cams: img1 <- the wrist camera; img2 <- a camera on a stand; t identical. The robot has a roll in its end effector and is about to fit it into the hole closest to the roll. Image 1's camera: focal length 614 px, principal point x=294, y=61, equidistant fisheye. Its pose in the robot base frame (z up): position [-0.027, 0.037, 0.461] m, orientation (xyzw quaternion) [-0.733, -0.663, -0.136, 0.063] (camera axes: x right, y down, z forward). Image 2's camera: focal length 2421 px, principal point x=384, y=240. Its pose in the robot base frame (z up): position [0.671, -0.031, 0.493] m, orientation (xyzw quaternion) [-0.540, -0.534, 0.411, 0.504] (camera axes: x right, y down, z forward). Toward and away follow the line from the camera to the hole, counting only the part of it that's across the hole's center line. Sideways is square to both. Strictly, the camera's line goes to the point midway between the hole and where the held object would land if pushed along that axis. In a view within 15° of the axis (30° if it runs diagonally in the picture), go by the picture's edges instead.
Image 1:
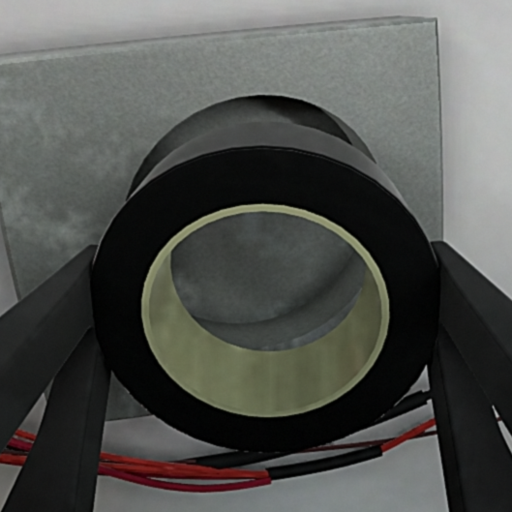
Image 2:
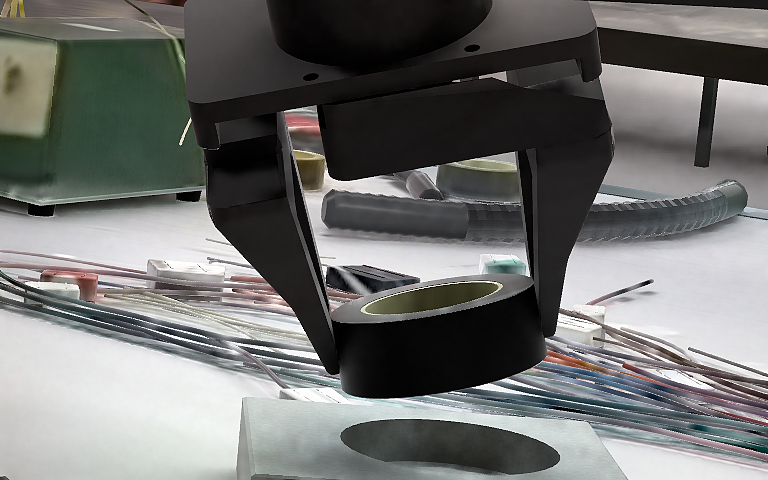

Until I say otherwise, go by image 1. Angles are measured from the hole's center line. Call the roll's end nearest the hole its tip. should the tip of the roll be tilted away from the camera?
no
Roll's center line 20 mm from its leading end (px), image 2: x=432, y=300
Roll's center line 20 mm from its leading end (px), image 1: x=264, y=317
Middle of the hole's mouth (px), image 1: x=260, y=230
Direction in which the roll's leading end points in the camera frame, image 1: [-0.02, -0.08, 1.00]
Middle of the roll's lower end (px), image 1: x=267, y=268
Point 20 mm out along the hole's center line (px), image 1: x=285, y=265
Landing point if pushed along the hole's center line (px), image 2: x=437, y=444
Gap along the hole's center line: 20.7 mm

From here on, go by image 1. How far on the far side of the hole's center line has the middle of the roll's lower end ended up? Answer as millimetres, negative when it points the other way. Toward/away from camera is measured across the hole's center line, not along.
-1.9
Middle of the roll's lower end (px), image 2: x=444, y=371
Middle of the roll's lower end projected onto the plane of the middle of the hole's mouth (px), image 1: x=245, y=231
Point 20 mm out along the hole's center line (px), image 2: x=457, y=375
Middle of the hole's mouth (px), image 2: x=450, y=445

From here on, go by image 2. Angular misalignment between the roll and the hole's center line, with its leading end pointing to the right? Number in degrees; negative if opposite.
15
